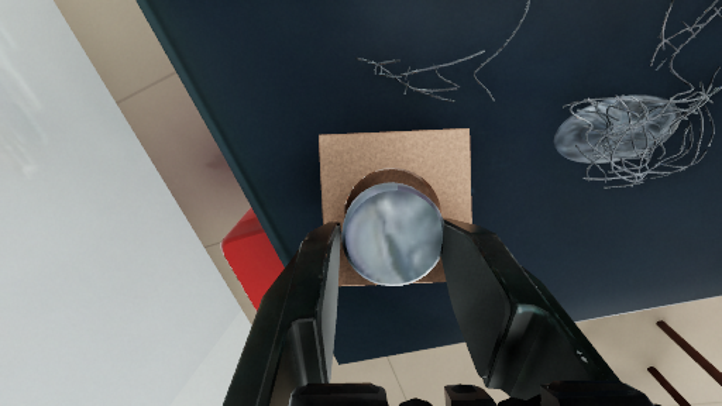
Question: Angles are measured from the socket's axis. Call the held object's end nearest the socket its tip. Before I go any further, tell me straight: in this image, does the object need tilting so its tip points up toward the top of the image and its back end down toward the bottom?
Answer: No
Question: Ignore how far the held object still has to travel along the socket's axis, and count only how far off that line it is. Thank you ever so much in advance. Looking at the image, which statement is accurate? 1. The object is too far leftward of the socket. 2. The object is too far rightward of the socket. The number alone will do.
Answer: 1
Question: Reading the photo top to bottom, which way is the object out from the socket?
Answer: Toward the bottom
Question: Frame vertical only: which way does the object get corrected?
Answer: Toward the top
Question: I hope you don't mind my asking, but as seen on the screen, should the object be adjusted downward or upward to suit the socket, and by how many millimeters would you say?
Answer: Upward, 4 mm
